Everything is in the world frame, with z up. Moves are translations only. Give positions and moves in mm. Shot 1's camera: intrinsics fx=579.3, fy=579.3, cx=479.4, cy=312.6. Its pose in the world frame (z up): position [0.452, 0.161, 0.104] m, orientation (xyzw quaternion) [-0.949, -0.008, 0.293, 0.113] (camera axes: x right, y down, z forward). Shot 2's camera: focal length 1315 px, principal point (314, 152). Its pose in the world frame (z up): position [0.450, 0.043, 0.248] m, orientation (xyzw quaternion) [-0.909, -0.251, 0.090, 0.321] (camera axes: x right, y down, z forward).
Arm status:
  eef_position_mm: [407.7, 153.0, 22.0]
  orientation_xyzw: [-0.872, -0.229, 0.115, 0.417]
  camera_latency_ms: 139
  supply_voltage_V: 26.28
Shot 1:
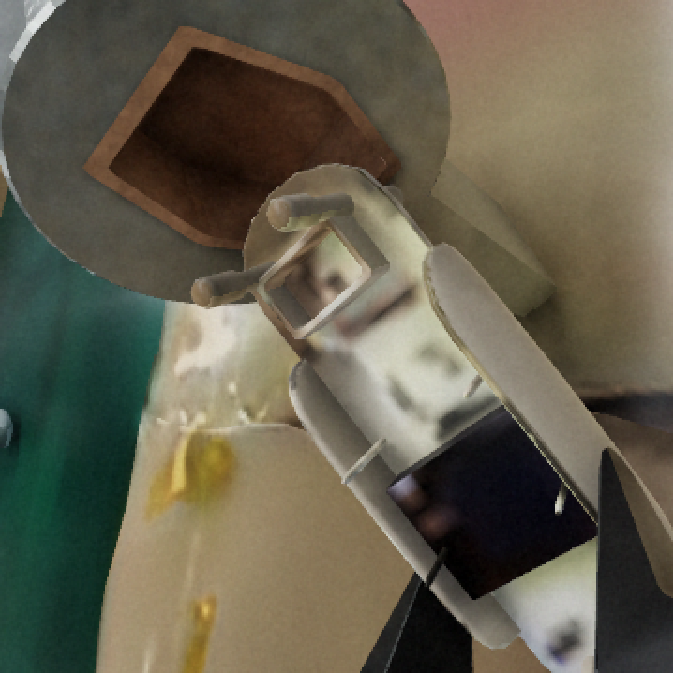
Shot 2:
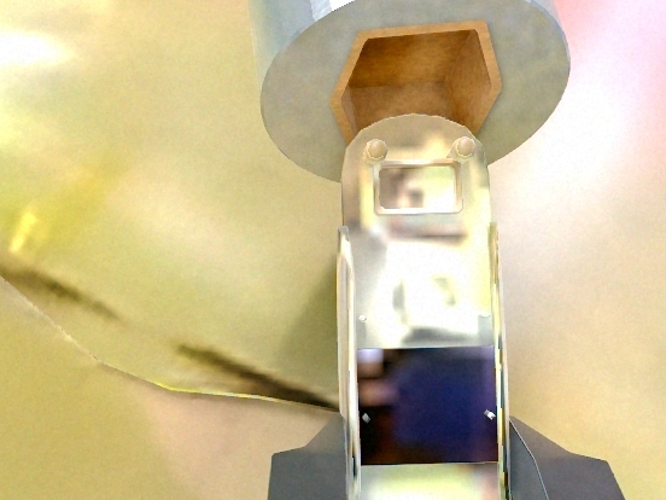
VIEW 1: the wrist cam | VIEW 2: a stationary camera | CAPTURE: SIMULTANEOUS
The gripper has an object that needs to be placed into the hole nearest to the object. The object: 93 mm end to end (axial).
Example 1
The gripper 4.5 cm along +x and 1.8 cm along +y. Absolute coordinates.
[452.7, 171.0, 22.0]
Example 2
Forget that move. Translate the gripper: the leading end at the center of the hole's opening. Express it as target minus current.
[-1.1, 3.5, 1.5]
